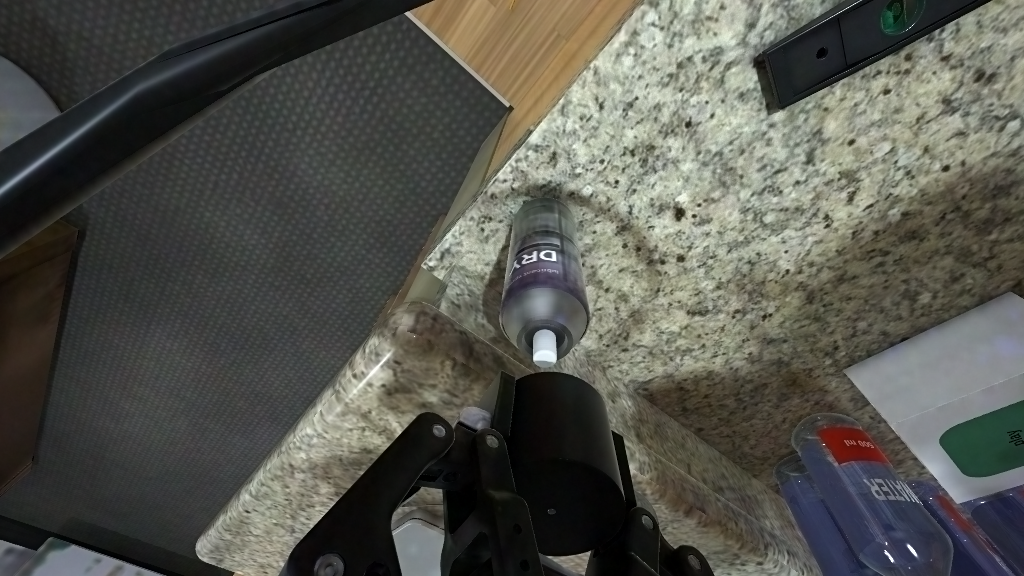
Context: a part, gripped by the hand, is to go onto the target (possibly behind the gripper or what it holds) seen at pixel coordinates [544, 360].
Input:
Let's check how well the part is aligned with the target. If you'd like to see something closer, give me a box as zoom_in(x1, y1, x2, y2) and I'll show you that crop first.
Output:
zoom_in(480, 310, 710, 540)
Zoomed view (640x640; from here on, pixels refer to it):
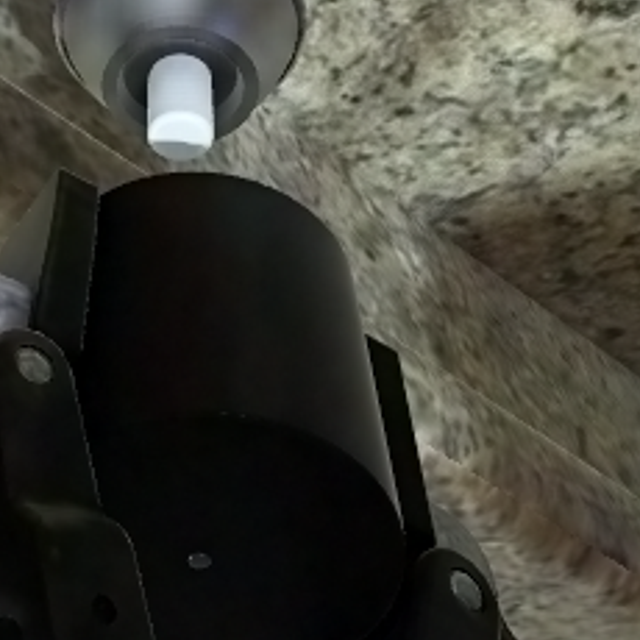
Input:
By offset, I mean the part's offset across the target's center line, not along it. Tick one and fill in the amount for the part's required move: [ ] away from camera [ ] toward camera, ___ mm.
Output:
Toward camera, 9.7 mm
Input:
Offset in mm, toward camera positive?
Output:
-9.7 mm
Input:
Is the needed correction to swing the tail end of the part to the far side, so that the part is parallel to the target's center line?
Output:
yes
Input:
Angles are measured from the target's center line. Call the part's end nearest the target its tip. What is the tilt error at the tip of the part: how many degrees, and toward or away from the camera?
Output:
9° away from the camera
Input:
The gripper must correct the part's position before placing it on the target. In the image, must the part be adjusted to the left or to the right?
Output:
To the left
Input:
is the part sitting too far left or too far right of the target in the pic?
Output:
too far right
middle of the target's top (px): (180, 140)
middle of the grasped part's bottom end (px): (195, 299)
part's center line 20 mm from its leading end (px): (197, 395)
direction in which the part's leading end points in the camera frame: [0.07, -0.42, 0.91]
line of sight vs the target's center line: 44°
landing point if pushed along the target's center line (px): (193, 178)
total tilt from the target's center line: 9°
